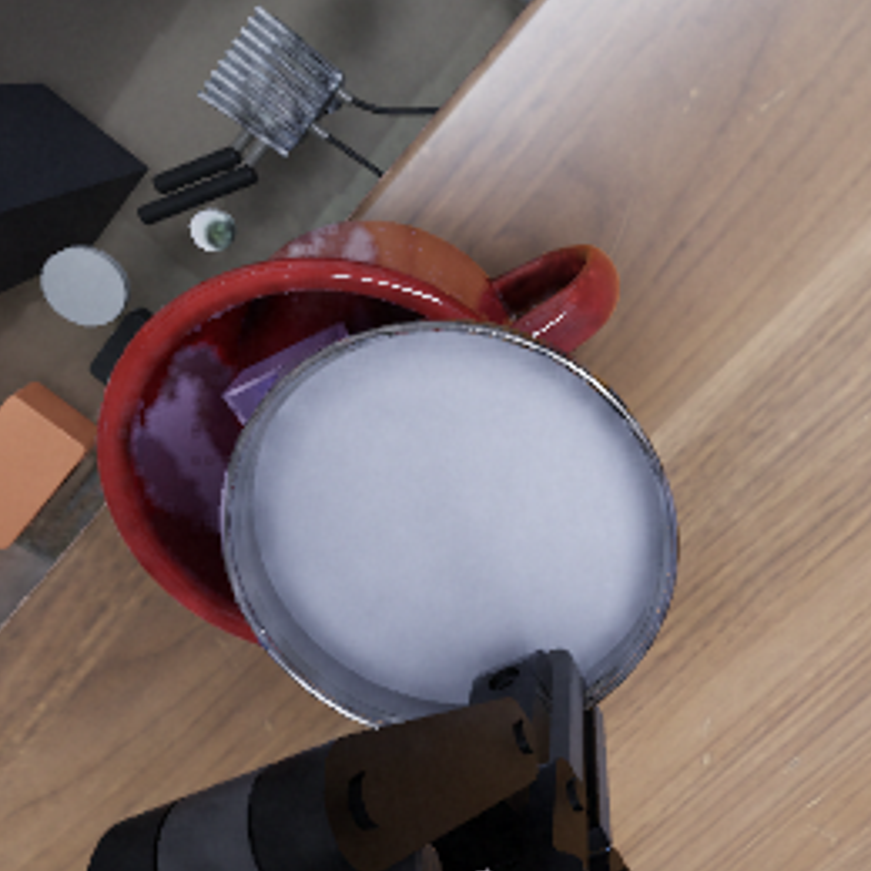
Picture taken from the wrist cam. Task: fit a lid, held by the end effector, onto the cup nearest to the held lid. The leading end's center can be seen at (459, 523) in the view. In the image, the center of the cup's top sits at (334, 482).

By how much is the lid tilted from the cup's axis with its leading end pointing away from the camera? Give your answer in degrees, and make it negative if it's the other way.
4
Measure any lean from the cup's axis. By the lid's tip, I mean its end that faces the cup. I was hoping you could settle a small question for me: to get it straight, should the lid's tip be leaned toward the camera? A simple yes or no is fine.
Yes
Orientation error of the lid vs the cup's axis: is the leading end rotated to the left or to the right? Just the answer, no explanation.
right
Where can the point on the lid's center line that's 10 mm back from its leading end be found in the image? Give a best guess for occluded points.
(450, 544)
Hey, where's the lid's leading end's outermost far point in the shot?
(416, 694)
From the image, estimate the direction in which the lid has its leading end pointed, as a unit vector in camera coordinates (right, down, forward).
[0.04, -0.30, 0.95]
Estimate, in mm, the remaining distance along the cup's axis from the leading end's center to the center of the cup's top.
8.0 mm
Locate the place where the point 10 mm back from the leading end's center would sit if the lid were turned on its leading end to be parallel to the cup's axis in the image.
(457, 549)
